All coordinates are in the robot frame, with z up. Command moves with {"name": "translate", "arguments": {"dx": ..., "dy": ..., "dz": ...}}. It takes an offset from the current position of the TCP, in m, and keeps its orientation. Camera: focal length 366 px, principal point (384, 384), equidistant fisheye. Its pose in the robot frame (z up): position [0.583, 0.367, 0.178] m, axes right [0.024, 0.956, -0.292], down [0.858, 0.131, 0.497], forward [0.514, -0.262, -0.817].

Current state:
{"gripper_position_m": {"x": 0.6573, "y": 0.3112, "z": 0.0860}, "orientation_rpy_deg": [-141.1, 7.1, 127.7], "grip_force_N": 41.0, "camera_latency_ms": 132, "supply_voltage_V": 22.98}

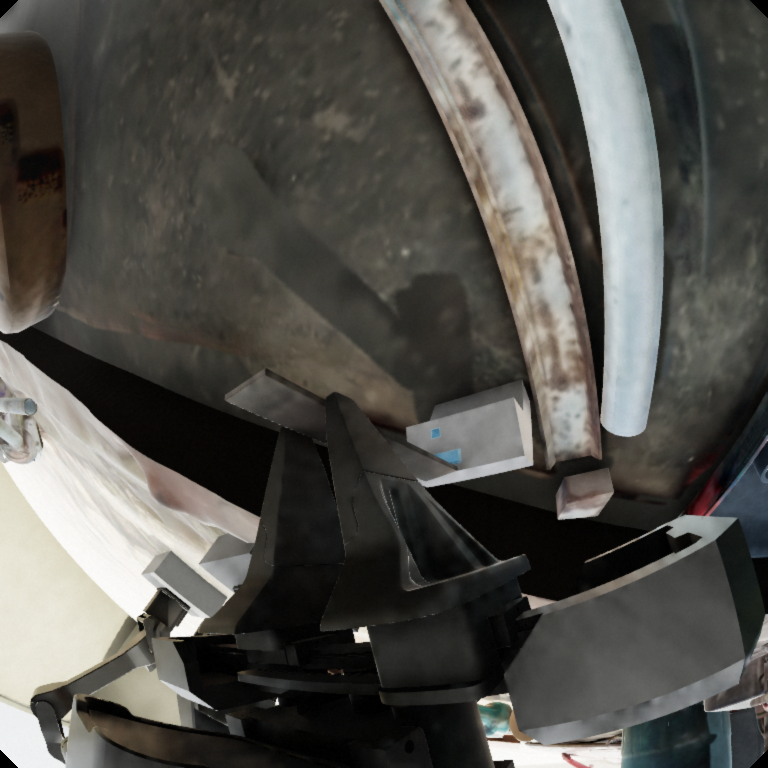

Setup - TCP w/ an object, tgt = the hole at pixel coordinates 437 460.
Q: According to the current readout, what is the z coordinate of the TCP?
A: 0.0860 m
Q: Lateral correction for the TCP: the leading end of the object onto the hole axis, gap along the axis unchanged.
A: {"name": "translate", "arguments": {"dx": -0.0032, "dy": -0.0049, "dz": -0.0074}}
